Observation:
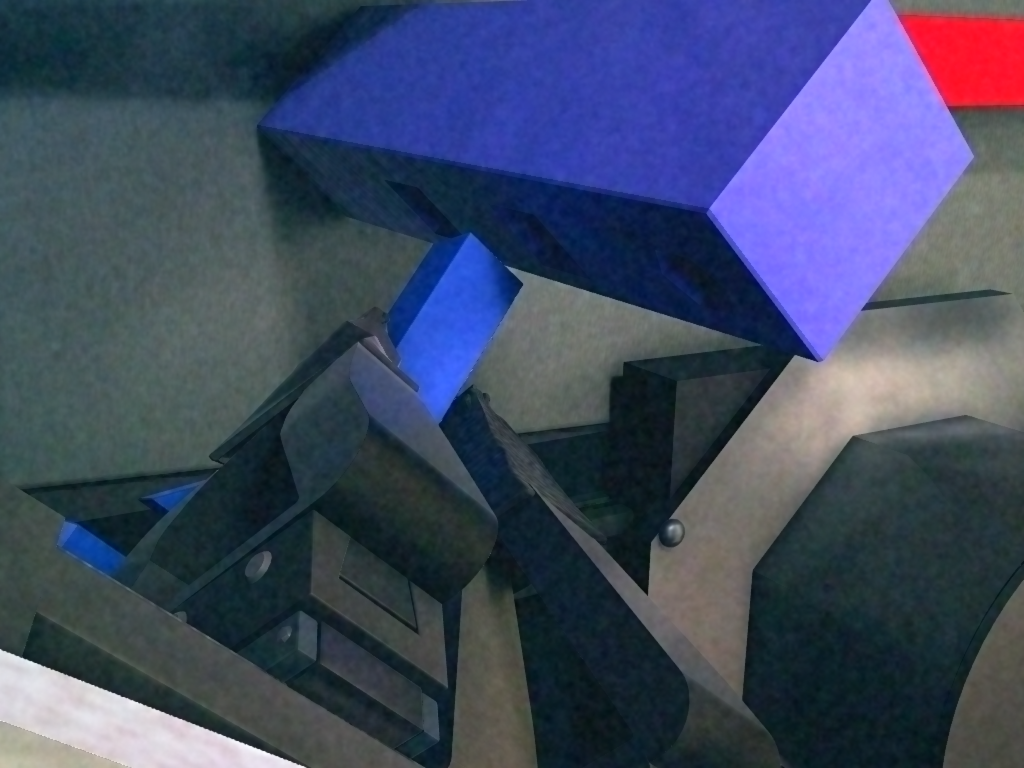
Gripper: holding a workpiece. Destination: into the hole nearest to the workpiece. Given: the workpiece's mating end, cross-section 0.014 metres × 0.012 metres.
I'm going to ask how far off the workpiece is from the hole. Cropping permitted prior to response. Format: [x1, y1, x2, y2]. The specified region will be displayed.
[280, 80, 640, 440]
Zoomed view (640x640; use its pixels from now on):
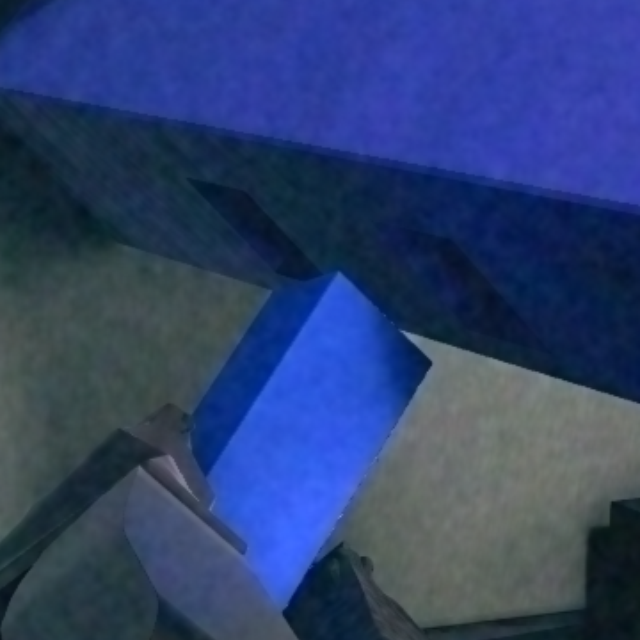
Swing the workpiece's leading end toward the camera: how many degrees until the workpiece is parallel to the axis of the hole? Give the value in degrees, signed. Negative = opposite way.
15.8
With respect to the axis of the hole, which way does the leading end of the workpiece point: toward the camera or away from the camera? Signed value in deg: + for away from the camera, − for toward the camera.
15.8
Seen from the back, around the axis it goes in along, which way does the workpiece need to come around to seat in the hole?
Clockwise
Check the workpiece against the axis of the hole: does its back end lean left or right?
right
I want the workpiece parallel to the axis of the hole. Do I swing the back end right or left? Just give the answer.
left
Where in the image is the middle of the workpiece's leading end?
(353, 325)
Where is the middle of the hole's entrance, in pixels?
(460, 286)
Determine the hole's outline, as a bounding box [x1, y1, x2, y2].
[369, 220, 552, 354]
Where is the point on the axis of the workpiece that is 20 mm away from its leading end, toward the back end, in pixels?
(255, 480)
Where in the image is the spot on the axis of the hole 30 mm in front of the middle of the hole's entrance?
(275, 516)
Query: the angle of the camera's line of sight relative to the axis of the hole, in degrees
74.4°
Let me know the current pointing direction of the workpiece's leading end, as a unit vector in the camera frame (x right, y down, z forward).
[0.46, -0.79, 0.42]
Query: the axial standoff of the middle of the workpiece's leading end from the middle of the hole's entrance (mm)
10 mm
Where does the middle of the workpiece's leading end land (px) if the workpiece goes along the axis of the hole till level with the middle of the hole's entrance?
(414, 250)
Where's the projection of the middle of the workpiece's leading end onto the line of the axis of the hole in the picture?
(399, 363)
